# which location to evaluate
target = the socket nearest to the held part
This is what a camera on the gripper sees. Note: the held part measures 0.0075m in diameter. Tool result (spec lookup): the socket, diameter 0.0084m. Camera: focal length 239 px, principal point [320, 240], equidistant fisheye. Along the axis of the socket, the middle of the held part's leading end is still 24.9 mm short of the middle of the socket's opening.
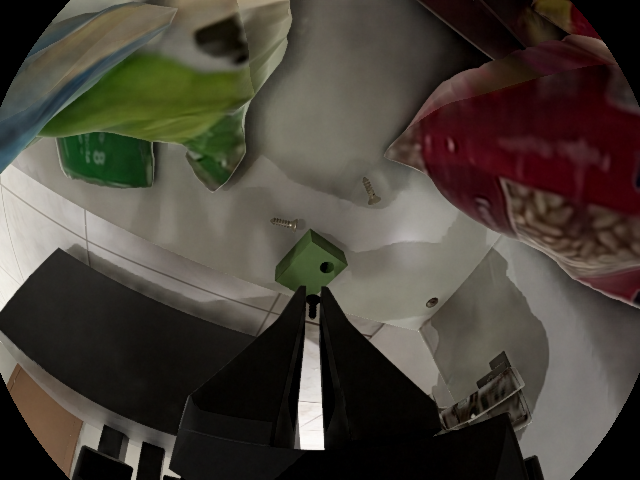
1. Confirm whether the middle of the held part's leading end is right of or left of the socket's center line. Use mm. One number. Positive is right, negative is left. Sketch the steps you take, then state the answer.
Leading end at [313, 298], socket at [327, 267]
Gap along the axis ≈ 24.9 mm
Pushed straight in, it lands at [309, 267]
Its miss has a component of 17.3 px left
Scale that way ≈ 1.76 px/mm
Offset = 17.3 / 1.76 = 9.8 mm
Answer: -9.8
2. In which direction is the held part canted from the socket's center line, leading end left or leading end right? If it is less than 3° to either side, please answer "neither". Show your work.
Leading end at [313, 298]
10 mm back along its center line: [312, 315]
If it were straight, that would be at [314, 314]
The difference has a component of 2.7 px left
At about 2.2 px/mm, that's 2.7 / 2.2 = 1.2 mm
Its tail end leans asin(1.2 / 10) = 7° that way, so its leading end points right
Answer: Right
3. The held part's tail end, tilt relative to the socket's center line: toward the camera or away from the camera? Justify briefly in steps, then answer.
If it were straight, the held part would be seen about 45° from end-on
It's seen about 51° from end-on
Its tail end leans 51 - 45 = 6° away from the camera, so its leading end points toward the camera
Answer: Away
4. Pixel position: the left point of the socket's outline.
[319, 268]
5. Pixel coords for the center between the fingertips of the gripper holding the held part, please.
[313, 295]
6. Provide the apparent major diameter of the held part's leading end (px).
16 px
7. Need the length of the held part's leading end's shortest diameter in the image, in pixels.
10 px
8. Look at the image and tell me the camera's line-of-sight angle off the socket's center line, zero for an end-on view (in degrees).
38°
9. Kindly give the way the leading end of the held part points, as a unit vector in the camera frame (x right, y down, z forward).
[0.01, -0.60, 0.80]
